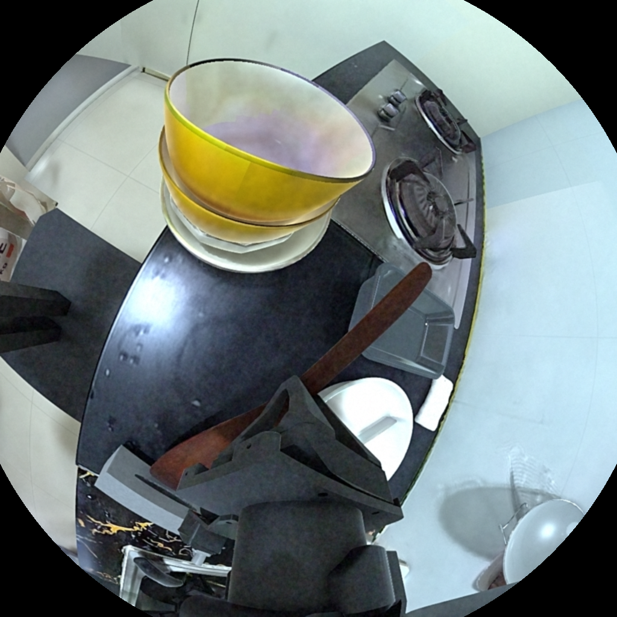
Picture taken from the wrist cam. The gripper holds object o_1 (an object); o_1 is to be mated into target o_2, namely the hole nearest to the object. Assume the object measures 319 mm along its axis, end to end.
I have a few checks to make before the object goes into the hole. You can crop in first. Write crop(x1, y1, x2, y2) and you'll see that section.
crop(70, 257, 430, 617)
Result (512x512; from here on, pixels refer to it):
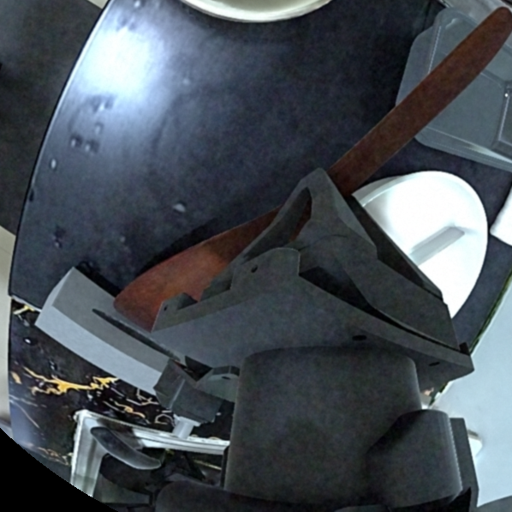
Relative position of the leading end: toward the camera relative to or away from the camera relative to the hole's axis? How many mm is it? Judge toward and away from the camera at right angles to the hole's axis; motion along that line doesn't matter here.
4.2 mm away
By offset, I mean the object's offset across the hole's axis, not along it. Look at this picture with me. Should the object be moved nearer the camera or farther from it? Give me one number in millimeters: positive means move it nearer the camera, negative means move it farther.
+4.2 mm
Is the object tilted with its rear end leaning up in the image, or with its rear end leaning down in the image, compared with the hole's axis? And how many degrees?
1° up
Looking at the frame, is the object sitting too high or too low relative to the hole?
Too low
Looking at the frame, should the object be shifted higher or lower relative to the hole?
Higher
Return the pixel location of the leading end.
(148,332)
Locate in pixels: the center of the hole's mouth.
(138,335)
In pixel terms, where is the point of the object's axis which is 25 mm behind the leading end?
(165,320)
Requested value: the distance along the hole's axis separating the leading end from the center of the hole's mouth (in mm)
8.6
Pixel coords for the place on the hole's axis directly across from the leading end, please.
(143,331)
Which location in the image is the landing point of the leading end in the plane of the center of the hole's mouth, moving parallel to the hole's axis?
(143,335)
